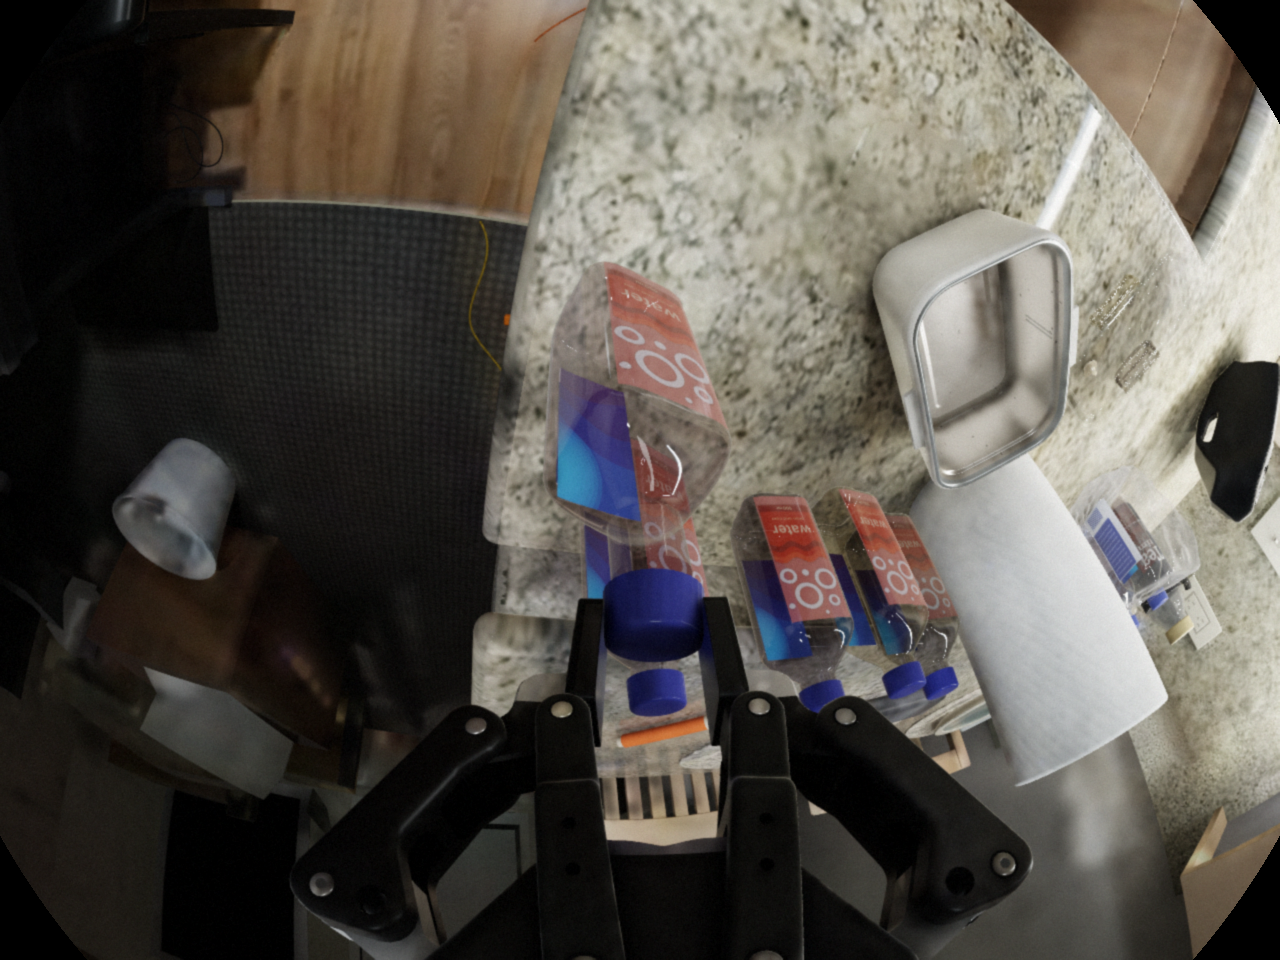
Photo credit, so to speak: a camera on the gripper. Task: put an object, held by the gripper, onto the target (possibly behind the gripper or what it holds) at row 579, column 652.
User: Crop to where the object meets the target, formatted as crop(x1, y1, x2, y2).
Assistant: crop(560, 500, 740, 680)
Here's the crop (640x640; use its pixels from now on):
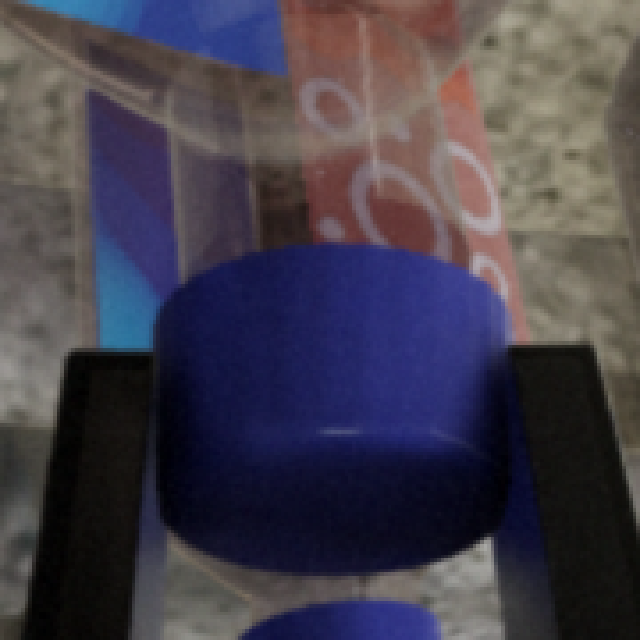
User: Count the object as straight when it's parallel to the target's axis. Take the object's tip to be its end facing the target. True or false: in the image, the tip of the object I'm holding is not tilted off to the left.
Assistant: True
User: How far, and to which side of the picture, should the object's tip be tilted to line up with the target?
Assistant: 6° to the left
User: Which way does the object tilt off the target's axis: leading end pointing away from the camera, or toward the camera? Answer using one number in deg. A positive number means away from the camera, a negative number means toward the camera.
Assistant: -1
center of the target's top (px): (328, 282)
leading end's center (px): (333, 338)
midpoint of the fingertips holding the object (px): (334, 441)
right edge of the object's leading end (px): (514, 328)
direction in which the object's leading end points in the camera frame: [0.00, -0.74, 0.67]
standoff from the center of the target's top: 5.7 mm
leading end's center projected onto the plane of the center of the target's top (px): (325, 283)
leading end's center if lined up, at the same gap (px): (336, 337)
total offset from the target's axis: 0.3 mm
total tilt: 6 deg
